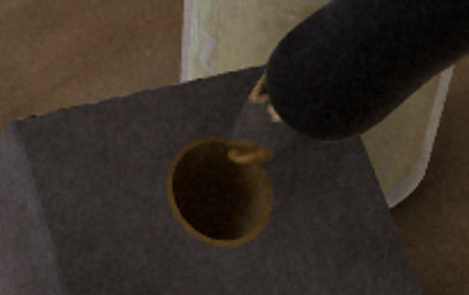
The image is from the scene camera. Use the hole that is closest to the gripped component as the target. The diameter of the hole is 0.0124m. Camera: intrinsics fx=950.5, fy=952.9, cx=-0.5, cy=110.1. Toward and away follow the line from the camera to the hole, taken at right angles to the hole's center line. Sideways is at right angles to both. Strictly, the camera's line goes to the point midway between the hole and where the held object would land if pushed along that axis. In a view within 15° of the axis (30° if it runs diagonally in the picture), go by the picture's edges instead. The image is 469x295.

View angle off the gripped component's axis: 32°
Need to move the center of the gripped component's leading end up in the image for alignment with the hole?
No
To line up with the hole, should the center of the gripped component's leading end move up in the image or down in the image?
Down
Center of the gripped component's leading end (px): [236, 152]
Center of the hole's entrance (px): [220, 190]
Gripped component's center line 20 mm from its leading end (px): [323, 84]
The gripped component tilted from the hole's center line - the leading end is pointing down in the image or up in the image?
Down
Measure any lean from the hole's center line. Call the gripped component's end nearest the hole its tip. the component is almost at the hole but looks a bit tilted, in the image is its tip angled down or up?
its tip is angled down.
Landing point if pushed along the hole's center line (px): [207, 170]
